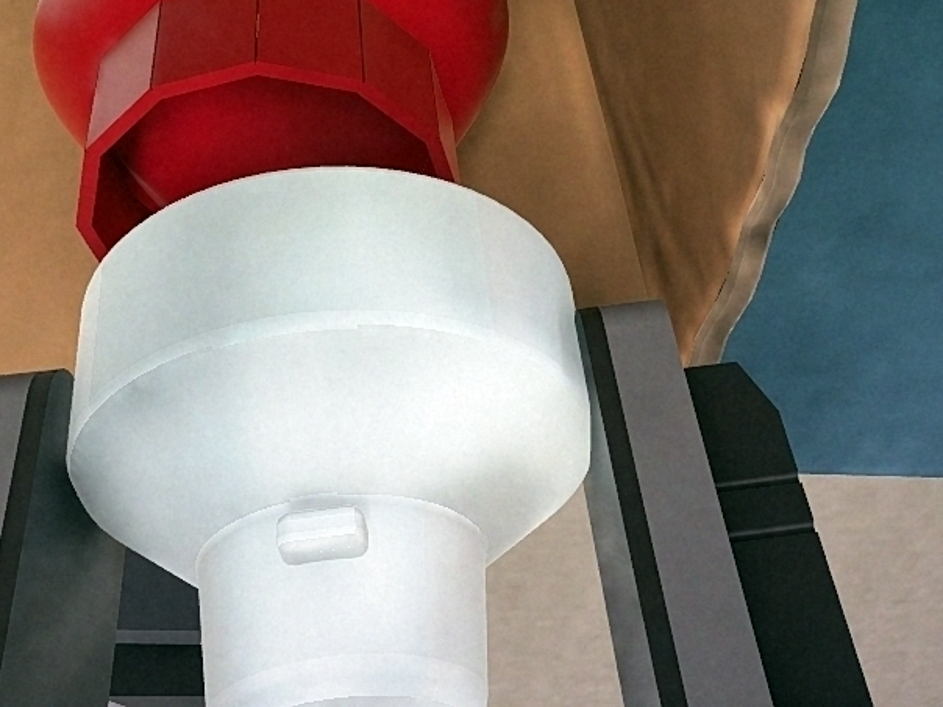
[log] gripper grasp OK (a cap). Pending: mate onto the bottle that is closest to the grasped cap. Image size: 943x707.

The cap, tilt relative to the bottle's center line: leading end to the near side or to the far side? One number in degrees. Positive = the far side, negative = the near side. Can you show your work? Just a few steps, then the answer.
Leading end at (333, 325)
30 mm back along its center line: (347, 664)
If it were straight, that would be at (342, 643)
The difference has a component of 23.9 px to the far side
At about 6.97 px/mm, that's 23.9 / 6.97 = 3.4 mm
Its tail end leans asin(3.4 / 30) = 7° that way, so its leading end points to the near side
=> -7
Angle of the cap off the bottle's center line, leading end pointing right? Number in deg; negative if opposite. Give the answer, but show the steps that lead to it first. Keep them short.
Leading end at (333, 325)
30 mm back along its center line: (347, 664)
If it were straight, that would be at (342, 643)
The difference has a component of 5.6 px right
At about 14.2 px/mm, that's 5.6 / 14.2 = 0.4 mm
Its tail end leans asin(0.4 / 30) = 1° that way, so its leading end points left
=> -1
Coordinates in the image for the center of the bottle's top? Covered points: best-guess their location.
(272, 217)
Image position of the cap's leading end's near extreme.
(337, 161)
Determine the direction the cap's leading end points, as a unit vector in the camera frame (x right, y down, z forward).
[-0.11, -0.78, 0.61]
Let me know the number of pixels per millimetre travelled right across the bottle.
10.9
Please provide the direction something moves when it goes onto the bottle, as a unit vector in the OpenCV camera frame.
[-0.11, -0.70, 0.70]
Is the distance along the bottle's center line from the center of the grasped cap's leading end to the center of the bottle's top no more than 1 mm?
No
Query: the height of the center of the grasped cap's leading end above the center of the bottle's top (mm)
14.0
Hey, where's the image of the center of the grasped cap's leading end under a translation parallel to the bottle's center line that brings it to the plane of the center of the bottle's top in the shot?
(330, 215)
